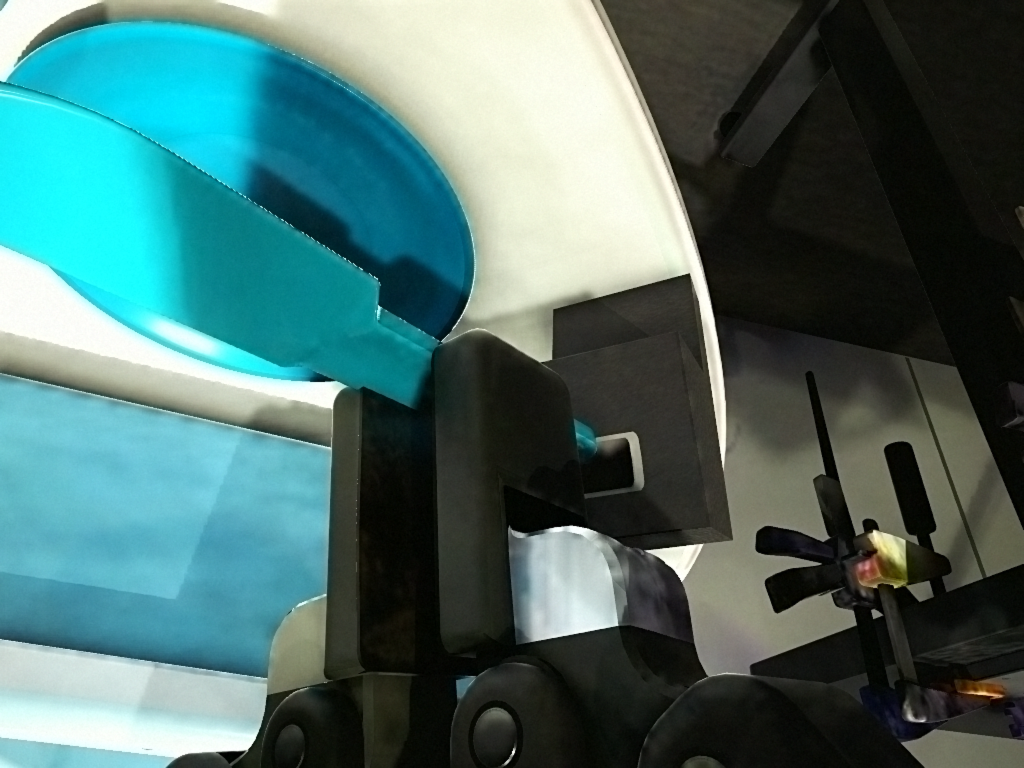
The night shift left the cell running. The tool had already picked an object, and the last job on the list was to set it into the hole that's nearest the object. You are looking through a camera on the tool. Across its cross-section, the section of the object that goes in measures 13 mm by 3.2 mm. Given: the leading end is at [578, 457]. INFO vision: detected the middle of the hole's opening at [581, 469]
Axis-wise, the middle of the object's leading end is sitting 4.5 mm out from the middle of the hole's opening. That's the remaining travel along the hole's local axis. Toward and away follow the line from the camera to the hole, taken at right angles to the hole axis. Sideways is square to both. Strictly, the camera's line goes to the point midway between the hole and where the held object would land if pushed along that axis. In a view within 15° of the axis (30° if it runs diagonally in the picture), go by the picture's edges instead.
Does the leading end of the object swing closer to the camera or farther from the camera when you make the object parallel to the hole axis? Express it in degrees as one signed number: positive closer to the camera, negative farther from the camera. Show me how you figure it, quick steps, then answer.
If it were straight, the object would be seen about 22° from end-on
It's seen about 36° from end-on
Its back end leans 36 - 22 = 14° farther from the camera, so its leading end points closer to the camera
Answer: -14
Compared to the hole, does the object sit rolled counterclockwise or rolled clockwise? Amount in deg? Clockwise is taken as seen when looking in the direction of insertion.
7° counterclockwise
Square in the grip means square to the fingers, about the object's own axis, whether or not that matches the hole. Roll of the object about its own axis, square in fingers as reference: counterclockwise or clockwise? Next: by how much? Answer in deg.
2° counterclockwise
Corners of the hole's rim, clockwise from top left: [531, 453], [628, 436], [635, 486], [535, 501]
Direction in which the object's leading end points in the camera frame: [0.59, 0.34, 0.73]
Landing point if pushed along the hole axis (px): [586, 461]
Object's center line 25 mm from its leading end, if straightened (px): [520, 424]
